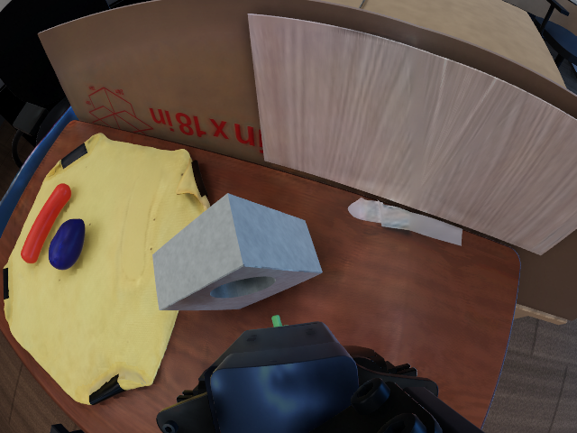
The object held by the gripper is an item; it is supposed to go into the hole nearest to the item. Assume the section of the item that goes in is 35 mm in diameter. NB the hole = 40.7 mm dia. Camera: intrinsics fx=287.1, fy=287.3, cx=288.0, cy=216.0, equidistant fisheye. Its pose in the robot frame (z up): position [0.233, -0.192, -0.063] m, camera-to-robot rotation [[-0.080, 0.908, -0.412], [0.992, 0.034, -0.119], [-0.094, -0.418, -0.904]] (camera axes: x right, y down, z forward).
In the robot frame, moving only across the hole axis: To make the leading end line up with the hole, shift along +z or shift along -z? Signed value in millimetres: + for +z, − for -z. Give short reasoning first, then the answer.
Move right ≈ -13.6 mm, along [-0.35, 0.93, -0.15]
Move to the far side ≈ 16.0 mm, along [0.05, -0.15, -0.99]
z: -13.6 × -0.15 + 16.0 × -0.99 = -13.8 mm
Answer: -13.8
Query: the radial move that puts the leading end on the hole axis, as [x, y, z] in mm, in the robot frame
[5.6, -14.9, -13.7]
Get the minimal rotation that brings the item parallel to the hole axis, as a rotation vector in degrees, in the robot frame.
[-2, 6, 0]
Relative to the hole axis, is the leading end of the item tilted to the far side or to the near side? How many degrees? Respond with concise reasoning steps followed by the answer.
If it were straight, the item would be seen about 83° from end-on
It's seen about 77° from end-on
Its rear end leans 83 - 77 = 6° to the near side, so its leading end points to the far side
Answer: Far side, 6°
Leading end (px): [275, 315]
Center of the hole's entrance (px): [243, 288]
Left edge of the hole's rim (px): [210, 295]
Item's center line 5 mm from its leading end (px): [277, 324]
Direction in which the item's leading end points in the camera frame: [-0.27, -0.81, 0.52]
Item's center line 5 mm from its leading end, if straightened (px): [277, 324]
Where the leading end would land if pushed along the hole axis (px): [264, 276]
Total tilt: 6°
